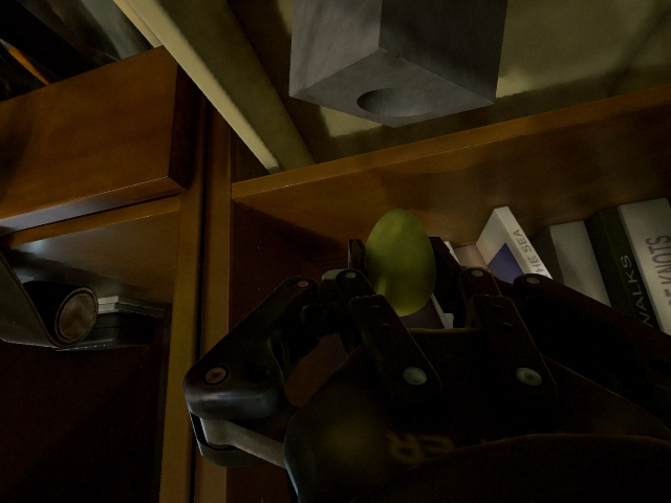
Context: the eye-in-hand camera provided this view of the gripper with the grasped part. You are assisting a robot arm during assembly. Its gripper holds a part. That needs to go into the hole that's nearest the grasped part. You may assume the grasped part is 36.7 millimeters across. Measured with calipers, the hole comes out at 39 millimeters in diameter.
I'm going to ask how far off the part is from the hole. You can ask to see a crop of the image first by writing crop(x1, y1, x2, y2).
crop(230, 10, 580, 360)
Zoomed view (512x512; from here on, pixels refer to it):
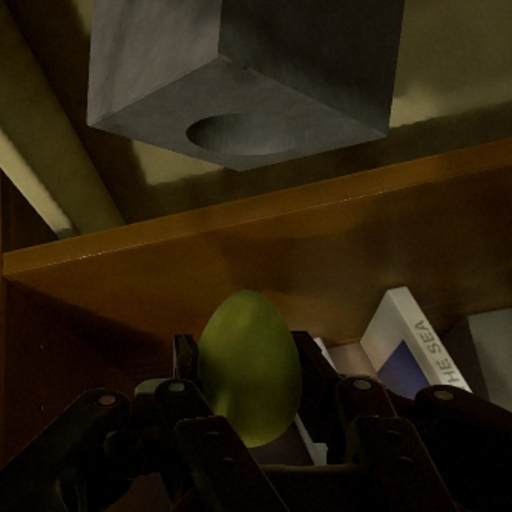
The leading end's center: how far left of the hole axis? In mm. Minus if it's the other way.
-5.5
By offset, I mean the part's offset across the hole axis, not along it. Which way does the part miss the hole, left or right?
right
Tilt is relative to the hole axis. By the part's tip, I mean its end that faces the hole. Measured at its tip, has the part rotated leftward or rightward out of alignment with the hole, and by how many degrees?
Leftward, 4°
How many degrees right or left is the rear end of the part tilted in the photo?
4° right.
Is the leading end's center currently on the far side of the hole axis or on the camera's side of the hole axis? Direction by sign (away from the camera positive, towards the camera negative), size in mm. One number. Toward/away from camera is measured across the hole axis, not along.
7.3
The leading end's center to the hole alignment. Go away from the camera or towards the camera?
Towards
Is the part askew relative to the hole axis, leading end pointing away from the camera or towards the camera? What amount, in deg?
19 degrees away
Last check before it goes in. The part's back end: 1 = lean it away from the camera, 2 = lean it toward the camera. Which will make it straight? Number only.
1
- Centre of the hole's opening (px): [245, 136]
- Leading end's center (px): [247, 291]
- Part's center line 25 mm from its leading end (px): [245, 360]
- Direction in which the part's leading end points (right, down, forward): [0.06, -0.97, 0.21]
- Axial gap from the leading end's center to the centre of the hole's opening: 49.6 mm
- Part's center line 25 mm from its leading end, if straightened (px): [240, 361]
